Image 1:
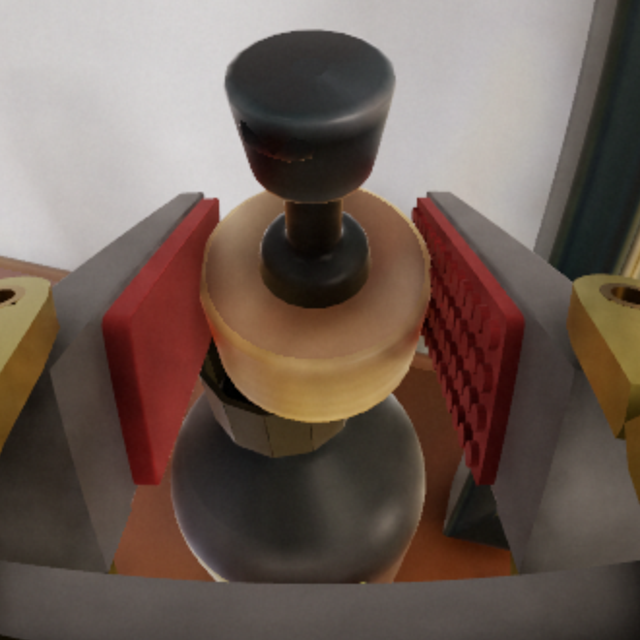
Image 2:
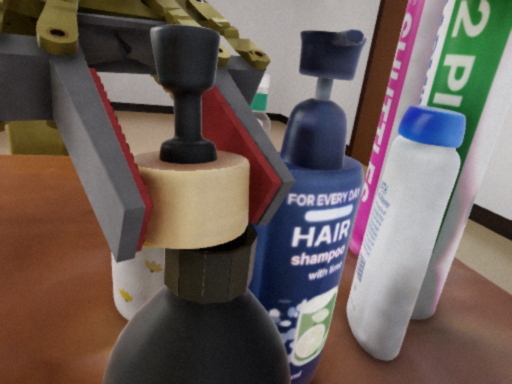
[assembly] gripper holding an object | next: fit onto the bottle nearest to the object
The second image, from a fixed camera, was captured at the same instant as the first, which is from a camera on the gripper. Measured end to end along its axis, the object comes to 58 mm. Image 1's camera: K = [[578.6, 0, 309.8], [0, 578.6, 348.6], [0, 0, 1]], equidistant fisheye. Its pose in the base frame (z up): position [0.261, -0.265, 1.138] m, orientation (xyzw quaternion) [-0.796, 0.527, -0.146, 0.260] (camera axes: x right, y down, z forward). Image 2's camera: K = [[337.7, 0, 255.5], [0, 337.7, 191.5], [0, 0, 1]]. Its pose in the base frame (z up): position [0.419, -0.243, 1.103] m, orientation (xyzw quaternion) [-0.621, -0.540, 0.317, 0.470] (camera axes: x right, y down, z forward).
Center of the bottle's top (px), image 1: (275, 343)
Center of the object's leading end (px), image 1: (316, 331)
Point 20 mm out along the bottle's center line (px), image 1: (264, 274)
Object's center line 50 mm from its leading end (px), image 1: (311, 121)
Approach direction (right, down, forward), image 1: [0.04, 0.57, 0.82]
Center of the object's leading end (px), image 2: (190, 225)
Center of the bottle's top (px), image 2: (211, 229)
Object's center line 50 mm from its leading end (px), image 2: (186, 61)
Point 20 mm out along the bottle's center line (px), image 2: (216, 174)
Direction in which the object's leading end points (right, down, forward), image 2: [-0.03, 0.96, 0.28]
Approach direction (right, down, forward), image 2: [-0.11, 0.93, 0.36]
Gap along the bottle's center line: 3.4 mm
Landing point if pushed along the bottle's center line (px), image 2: (190, 234)
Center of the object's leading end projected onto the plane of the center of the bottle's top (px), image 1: (317, 342)
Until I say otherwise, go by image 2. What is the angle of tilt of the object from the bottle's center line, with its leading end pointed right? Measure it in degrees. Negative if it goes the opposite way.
4
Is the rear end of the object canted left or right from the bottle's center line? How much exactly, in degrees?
Left, 4°
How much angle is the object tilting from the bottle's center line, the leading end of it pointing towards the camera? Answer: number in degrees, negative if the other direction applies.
5
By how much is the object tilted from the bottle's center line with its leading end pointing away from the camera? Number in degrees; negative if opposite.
-5
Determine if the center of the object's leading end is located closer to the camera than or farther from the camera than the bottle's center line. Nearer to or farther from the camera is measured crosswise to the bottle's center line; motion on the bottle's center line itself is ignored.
Closer
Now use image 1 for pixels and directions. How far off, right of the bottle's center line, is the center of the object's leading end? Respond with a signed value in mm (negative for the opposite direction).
8.1
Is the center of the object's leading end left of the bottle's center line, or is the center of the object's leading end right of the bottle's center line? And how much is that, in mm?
Right, 8.1 mm
